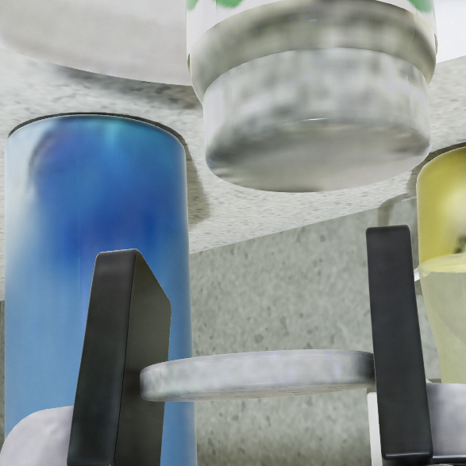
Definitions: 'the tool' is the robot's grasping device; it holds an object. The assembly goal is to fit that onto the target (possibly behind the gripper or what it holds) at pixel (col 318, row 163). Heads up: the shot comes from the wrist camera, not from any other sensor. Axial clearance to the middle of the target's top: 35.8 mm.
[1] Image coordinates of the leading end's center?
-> (259, 363)

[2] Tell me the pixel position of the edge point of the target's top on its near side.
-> (322, 121)

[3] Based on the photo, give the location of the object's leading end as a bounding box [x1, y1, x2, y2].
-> [139, 348, 378, 374]

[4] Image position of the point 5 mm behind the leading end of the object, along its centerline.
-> (261, 393)

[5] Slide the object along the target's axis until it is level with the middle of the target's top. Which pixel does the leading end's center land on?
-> (249, 154)

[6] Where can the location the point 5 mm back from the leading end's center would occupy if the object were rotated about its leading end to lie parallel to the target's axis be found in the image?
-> (261, 393)

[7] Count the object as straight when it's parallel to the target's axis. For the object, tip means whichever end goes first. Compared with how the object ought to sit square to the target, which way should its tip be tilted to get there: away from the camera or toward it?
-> Toward it

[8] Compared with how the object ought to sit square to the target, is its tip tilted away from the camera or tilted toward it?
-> Away from the camera

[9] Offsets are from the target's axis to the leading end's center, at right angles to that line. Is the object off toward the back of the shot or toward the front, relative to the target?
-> Toward the front

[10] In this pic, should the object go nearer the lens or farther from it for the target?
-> Farther

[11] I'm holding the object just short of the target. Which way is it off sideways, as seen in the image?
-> Left.

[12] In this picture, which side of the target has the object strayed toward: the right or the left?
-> It has strayed toward the left.

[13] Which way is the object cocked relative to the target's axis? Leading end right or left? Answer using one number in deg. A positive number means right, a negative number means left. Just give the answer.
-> -1
